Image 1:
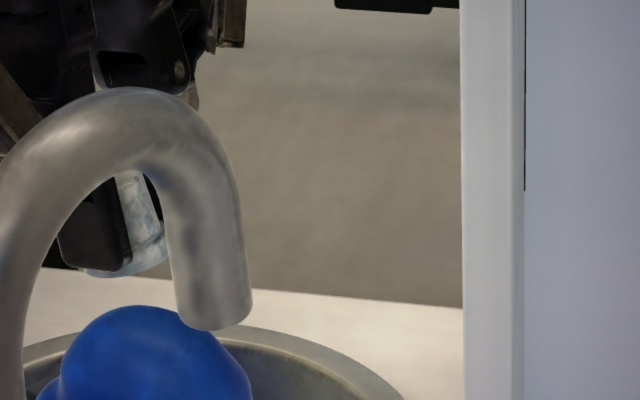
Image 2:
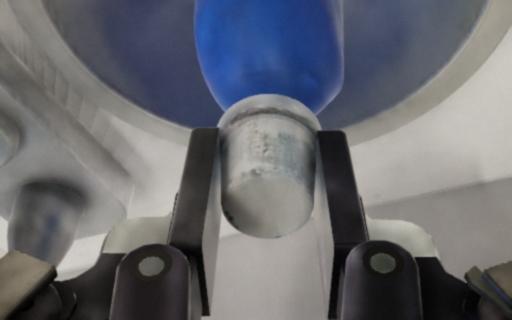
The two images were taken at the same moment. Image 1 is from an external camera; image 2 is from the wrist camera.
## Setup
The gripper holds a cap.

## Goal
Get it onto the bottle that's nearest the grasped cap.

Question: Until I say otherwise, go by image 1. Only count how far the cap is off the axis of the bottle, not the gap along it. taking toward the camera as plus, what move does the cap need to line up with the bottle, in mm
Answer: +2.5 mm
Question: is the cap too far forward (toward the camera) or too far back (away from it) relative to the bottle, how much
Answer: too far back, 2.5 mm
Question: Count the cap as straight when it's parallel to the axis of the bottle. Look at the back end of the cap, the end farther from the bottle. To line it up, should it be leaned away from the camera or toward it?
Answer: Toward it
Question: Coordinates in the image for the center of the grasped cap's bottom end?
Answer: (128, 259)
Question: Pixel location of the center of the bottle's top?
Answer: (138, 316)
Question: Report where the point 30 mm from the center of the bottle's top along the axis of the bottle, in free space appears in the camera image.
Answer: (130, 223)
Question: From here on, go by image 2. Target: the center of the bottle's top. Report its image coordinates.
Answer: (267, 96)
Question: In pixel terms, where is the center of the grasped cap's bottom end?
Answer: (268, 139)
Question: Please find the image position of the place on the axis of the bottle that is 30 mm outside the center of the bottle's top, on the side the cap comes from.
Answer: (264, 188)
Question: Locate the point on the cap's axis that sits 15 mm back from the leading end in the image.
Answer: (267, 178)
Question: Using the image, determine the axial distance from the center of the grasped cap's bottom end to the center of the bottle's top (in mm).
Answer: 17.3
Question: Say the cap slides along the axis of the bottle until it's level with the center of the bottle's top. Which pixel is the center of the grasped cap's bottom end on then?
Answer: (270, 88)
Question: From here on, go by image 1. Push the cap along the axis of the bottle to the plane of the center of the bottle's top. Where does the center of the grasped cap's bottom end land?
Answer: (132, 312)
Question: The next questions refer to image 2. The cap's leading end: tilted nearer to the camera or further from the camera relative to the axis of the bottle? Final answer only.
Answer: Further
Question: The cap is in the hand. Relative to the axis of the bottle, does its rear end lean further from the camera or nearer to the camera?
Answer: Nearer
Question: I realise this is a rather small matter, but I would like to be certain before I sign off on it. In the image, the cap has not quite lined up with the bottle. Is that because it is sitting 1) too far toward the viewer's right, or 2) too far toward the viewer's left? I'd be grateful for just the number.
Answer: 1
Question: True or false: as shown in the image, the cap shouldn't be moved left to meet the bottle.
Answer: False
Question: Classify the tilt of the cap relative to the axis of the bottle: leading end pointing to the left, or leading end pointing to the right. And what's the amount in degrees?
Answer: 0°
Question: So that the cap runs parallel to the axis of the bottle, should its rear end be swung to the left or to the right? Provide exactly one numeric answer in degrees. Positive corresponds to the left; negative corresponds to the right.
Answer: 0
